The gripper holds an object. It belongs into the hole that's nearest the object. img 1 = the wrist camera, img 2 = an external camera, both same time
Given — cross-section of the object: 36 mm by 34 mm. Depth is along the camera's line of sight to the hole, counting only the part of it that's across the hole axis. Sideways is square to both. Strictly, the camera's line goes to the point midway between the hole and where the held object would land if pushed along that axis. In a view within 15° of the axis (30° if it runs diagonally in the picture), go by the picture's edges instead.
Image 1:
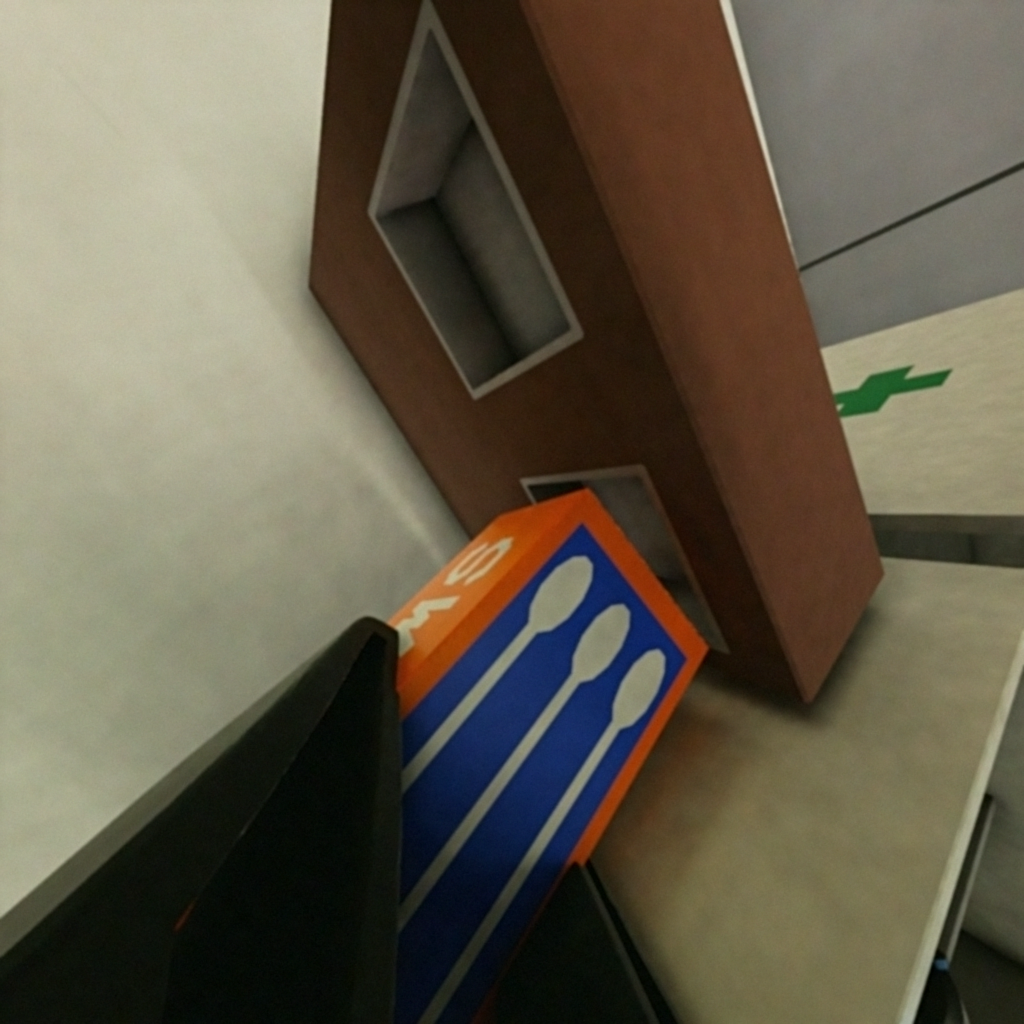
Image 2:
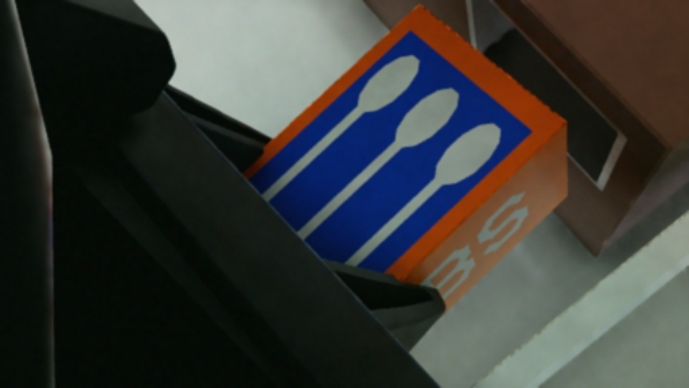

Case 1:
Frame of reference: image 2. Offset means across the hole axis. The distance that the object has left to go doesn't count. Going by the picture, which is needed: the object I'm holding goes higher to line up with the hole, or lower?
lower
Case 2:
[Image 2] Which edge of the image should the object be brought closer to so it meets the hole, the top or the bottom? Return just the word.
bottom
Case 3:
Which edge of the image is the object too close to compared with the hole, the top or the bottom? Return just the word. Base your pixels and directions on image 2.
top
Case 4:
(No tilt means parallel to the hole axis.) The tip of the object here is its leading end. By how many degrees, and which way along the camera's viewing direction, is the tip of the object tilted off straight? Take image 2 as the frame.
4° away from the camera
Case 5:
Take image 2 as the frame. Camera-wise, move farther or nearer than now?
Farther
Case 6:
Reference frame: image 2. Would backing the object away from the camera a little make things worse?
No
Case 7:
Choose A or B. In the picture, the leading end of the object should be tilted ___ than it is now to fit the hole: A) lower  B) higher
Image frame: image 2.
A
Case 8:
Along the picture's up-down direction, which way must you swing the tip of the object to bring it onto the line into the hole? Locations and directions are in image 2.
Downward
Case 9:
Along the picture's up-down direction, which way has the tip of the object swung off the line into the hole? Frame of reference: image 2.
Upward
